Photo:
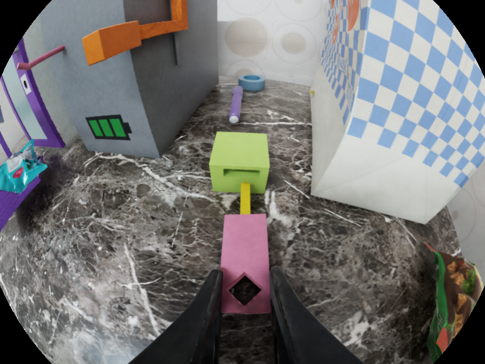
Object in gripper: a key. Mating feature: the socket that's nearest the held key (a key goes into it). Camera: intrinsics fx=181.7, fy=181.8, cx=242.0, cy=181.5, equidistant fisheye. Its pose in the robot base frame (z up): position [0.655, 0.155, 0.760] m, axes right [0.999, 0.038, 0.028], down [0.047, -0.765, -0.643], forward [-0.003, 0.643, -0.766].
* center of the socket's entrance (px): (241, 173)
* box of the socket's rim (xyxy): [222, 168, 260, 178]
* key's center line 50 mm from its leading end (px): (245, 242)
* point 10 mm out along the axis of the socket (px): (241, 183)
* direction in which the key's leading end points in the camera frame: [0.01, -0.73, 0.69]
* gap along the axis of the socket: 3.5 mm
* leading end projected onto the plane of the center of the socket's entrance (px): (245, 180)
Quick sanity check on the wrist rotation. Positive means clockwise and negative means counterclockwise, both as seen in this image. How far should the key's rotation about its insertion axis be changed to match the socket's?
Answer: 5°
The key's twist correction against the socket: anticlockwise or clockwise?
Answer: The twist correction is clockwise.
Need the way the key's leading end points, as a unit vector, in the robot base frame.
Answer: [-0.02, 1.00, -0.06]
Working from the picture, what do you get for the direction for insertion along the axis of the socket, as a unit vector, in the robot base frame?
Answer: [0.00, 1.00, 0.00]
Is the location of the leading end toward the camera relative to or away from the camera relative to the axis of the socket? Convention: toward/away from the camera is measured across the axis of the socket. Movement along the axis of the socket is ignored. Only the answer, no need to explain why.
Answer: away
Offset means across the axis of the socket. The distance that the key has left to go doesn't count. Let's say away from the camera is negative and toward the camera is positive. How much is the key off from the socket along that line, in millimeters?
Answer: -8.5 mm
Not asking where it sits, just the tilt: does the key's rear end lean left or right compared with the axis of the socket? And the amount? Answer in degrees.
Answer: right, 1°
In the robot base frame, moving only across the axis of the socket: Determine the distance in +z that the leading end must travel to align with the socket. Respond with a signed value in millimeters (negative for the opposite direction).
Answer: +8.5
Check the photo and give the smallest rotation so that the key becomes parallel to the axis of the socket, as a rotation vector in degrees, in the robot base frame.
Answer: [3, 0, -1]
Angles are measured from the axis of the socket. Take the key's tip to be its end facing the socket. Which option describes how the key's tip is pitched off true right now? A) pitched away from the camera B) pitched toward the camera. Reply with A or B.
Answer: A
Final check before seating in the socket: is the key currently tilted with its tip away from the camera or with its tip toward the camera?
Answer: It is tilted with its tip 3° away from the camera.
